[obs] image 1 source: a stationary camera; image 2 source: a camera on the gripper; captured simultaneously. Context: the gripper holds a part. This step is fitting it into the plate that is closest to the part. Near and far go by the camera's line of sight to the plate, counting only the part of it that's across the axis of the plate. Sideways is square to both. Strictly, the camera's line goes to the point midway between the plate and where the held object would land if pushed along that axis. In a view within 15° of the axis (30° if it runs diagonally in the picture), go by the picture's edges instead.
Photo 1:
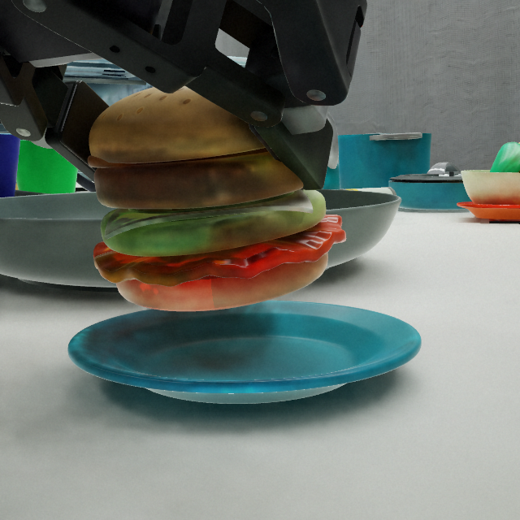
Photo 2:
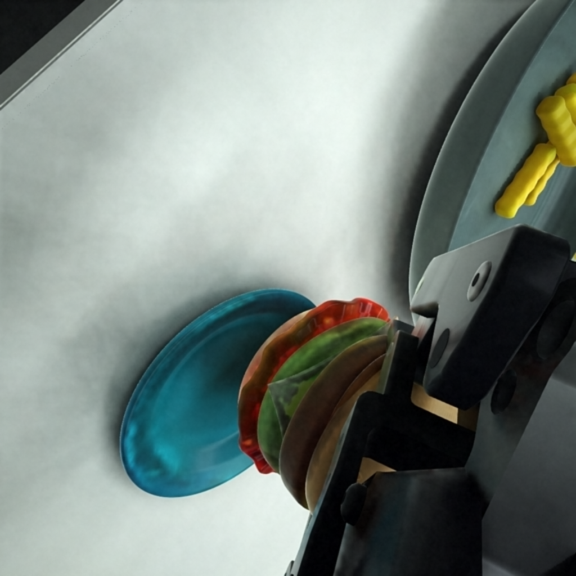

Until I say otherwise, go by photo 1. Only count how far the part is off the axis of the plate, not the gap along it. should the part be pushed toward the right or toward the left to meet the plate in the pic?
toward the right

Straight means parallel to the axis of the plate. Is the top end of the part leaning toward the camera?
Yes

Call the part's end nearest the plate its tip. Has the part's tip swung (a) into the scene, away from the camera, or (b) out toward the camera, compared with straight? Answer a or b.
a

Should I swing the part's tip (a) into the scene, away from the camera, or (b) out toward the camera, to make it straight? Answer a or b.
b

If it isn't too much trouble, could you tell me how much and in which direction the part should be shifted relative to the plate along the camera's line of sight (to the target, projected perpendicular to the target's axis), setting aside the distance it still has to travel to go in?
24.1 mm toward the camera

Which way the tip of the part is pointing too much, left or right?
It points too much to the right.

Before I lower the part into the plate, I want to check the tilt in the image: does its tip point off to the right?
Yes
